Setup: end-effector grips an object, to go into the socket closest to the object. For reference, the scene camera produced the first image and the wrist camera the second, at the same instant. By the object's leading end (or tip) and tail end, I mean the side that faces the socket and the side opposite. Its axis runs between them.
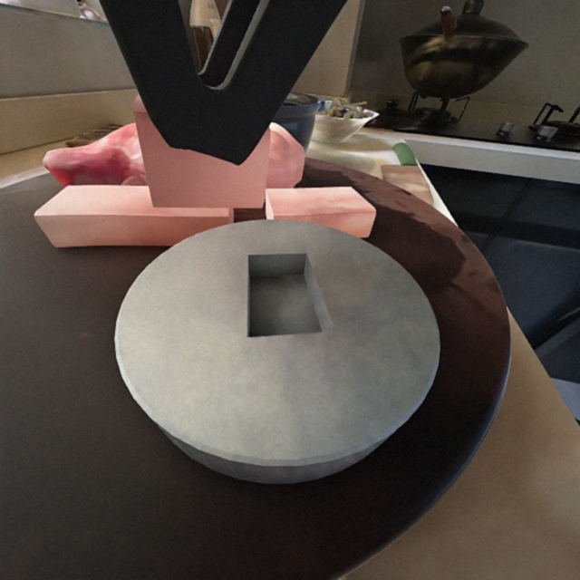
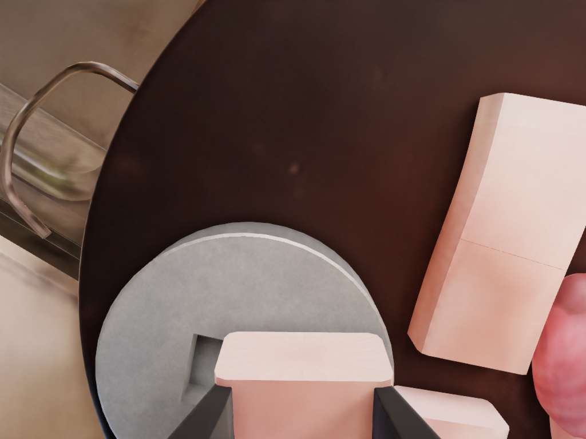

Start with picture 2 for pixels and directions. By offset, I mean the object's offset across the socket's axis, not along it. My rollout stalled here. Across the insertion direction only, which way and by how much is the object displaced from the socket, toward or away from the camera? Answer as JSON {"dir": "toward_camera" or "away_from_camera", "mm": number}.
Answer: {"dir": "toward_camera", "mm": 21.6}
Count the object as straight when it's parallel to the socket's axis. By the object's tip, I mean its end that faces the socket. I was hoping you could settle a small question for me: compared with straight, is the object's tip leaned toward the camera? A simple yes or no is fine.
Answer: Yes
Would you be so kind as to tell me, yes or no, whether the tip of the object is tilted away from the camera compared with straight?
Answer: No
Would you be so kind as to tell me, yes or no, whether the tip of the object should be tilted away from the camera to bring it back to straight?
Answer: Yes
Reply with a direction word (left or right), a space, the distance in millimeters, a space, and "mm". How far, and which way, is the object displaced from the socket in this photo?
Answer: right 17.1 mm
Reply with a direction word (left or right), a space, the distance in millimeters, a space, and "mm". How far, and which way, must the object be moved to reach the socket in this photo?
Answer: left 17.1 mm
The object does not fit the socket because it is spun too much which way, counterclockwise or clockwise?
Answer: counterclockwise
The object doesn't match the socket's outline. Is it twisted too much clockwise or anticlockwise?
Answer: anticlockwise
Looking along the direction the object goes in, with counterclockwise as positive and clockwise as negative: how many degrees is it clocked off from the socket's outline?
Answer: 13.4°
